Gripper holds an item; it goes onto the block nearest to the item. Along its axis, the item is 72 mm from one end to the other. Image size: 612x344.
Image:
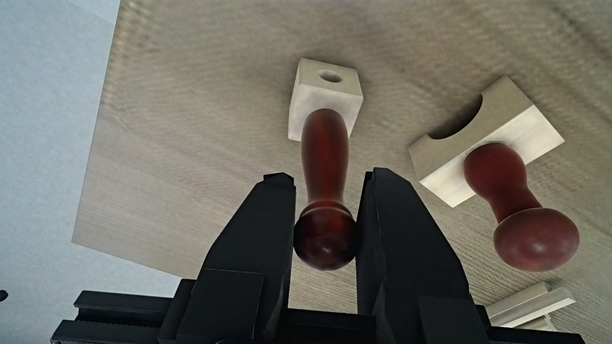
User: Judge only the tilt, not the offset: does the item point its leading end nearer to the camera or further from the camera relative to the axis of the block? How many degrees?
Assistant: 4° further
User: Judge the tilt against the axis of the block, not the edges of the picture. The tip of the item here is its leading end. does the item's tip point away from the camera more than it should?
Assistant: yes
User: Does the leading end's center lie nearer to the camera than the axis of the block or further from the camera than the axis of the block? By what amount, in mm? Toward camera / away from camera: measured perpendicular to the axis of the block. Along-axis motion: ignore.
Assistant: 2 mm nearer
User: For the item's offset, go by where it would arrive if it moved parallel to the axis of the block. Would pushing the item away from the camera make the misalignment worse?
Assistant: No
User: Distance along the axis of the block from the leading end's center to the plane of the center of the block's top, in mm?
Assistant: 8 mm
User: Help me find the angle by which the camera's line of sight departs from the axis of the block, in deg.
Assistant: 32
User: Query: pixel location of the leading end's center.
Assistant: [324, 126]
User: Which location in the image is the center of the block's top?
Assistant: [323, 120]
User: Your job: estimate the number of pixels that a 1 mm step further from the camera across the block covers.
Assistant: 1.9
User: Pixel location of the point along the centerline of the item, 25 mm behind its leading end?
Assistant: [325, 159]
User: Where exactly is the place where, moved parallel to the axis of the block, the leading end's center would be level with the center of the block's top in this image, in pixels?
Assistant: [324, 116]
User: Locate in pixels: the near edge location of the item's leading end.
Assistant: [324, 107]
